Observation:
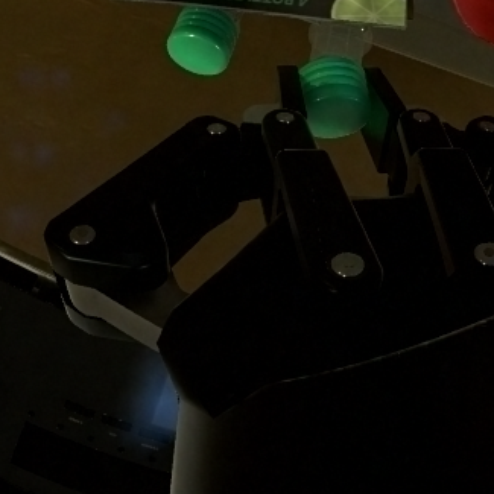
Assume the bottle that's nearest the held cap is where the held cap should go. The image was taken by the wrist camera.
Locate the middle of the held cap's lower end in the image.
x=329, y=80
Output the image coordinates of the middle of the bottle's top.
x=334, y=69
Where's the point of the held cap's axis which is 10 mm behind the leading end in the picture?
x=332, y=102
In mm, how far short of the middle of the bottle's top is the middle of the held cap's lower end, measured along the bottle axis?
8.6 mm
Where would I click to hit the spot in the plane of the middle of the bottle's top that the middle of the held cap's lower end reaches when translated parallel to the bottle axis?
x=333, y=61
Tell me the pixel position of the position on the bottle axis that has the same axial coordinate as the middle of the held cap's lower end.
x=331, y=87
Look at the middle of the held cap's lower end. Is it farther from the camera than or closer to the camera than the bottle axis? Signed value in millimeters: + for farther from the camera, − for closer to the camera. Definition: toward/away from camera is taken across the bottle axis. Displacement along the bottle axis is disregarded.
-4.5
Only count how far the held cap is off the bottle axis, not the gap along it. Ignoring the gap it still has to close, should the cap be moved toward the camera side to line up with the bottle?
No
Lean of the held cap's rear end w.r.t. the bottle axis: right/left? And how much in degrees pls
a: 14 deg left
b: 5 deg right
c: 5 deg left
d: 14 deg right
d
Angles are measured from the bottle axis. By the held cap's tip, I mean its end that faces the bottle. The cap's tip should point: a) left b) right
b
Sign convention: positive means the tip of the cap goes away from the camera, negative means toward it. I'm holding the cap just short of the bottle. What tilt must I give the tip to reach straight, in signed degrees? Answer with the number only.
-4
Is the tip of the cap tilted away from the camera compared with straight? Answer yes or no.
yes
